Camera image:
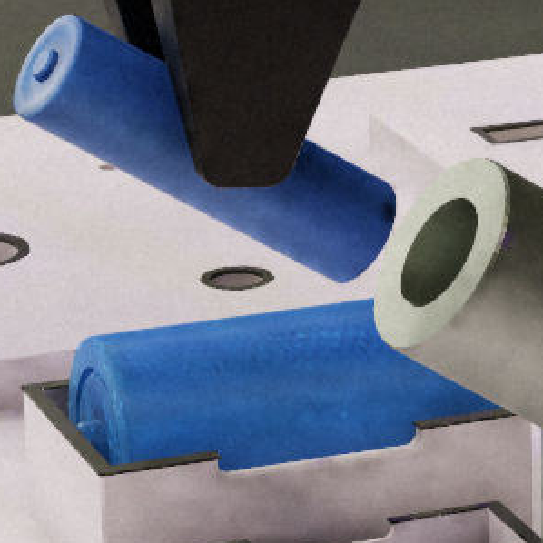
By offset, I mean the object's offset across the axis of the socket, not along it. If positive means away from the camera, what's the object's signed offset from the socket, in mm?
-2.0 mm
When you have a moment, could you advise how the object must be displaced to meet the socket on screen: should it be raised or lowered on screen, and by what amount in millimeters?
Raised, 2.6 mm
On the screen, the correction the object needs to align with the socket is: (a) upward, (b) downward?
(a) upward
